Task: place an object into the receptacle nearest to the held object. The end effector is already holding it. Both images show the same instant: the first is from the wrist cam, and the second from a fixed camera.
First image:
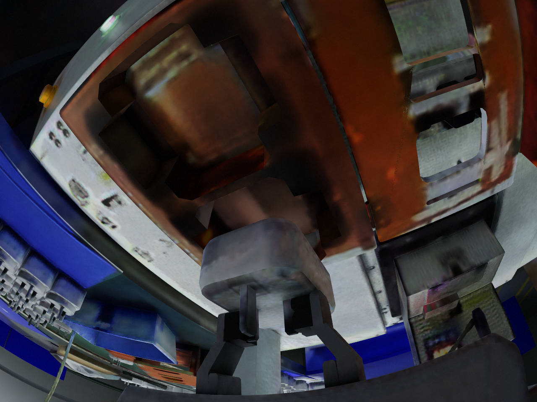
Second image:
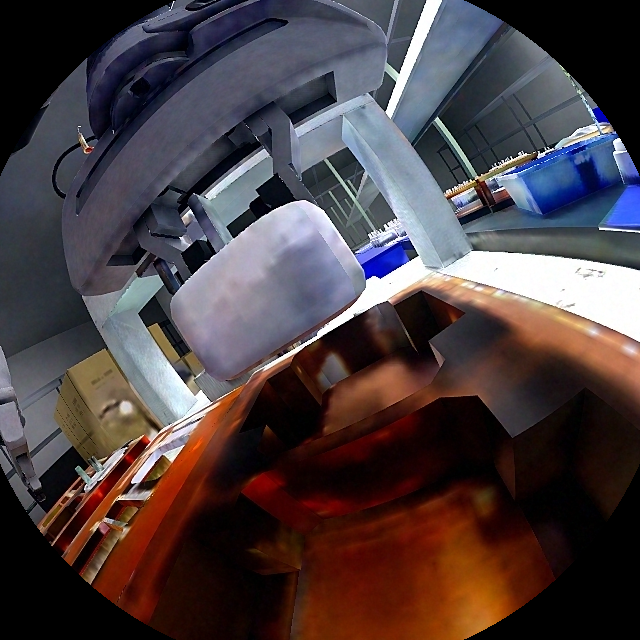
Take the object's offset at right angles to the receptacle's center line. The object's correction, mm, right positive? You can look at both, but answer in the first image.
-4 mm
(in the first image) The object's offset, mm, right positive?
4 mm
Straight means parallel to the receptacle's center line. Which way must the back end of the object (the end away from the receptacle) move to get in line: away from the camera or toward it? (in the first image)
Toward it
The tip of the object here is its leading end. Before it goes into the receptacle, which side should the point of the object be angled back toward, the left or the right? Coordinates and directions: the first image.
It should be angled back toward the right.
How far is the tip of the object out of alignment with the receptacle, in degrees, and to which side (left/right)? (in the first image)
3 degrees, left
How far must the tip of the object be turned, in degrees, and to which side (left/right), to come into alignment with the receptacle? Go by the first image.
3 degrees, right
